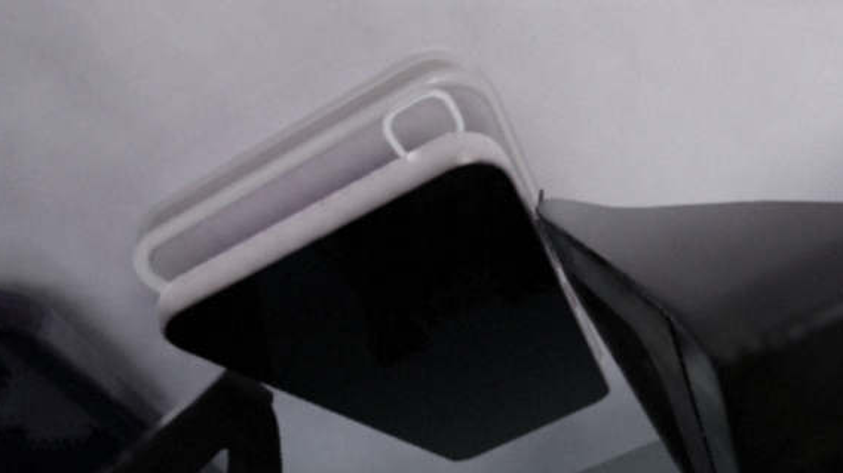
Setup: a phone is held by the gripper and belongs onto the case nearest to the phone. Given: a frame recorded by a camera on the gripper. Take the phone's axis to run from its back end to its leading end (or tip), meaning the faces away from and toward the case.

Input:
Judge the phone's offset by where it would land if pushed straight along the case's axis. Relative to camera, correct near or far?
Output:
Near
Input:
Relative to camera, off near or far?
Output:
Far
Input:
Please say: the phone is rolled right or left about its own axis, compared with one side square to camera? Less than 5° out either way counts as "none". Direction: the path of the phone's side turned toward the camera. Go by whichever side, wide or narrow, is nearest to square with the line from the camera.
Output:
Left
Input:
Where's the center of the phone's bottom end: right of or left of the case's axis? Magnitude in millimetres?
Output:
Left, 1.0 mm
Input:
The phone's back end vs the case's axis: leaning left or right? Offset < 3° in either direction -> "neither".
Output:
neither
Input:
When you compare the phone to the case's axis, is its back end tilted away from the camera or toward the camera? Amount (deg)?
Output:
Away, 1°
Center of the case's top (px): [458, 334]
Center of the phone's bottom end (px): [460, 350]
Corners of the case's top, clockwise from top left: [97, 266], [480, 45], [613, 364], [450, 441]
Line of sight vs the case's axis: 60°
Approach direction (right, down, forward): [-0.33, -0.80, 0.50]
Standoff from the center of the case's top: 3.0 mm
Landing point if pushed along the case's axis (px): [457, 342]
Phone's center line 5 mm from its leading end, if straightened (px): [465, 365]
